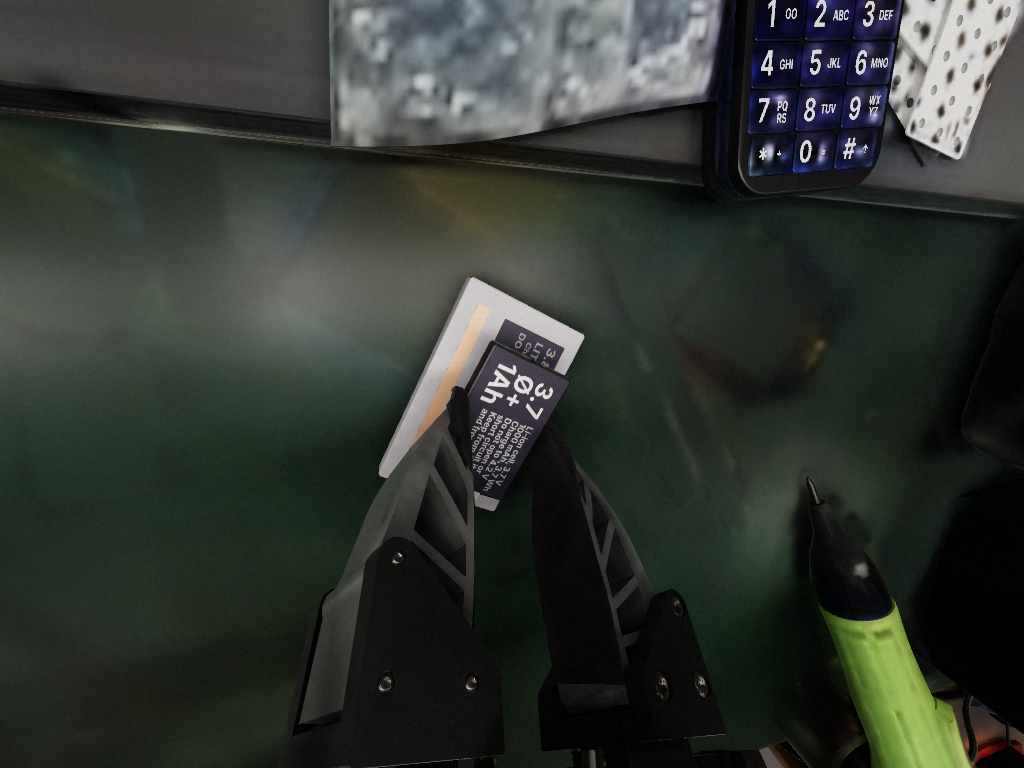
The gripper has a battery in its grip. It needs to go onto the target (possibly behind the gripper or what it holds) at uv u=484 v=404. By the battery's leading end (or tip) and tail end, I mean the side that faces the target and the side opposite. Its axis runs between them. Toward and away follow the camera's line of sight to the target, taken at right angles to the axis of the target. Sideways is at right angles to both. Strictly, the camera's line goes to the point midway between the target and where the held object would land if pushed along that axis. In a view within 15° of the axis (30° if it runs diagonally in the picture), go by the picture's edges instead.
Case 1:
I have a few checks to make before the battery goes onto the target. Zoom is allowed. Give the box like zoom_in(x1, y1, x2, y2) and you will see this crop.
zoom_in(300, 190, 710, 600)
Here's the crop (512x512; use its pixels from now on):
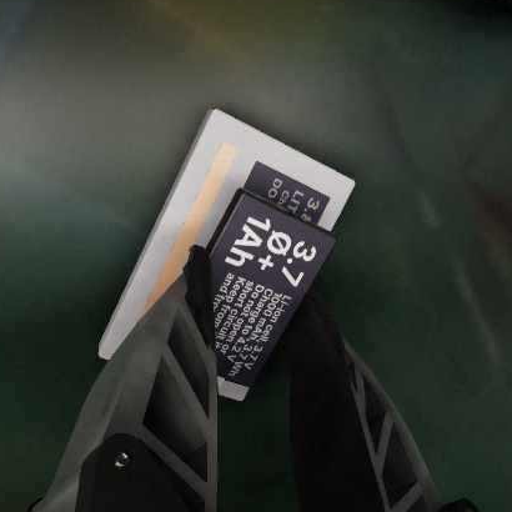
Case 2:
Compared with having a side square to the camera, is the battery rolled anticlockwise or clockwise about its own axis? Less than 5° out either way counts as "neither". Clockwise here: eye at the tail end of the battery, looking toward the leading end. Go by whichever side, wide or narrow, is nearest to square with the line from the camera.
anticlockwise
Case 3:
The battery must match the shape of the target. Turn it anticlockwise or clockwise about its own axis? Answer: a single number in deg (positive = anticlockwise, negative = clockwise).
1
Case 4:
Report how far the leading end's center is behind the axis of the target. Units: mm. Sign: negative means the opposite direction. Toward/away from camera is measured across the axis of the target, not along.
0.2
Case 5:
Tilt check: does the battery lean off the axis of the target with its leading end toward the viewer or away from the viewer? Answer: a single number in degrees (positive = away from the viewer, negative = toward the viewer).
-7
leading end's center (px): [242, 290]
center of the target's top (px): [229, 268]
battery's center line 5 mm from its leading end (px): [248, 298]
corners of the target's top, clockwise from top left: [214, 105], [358, 181], [243, 404], [95, 358]
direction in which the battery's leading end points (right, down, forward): [-0.33, -0.35, 0.88]
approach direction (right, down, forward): [-0.25, -0.27, 0.93]
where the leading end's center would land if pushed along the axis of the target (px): [229, 268]
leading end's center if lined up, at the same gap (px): [242, 289]
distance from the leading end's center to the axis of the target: 0.2 mm
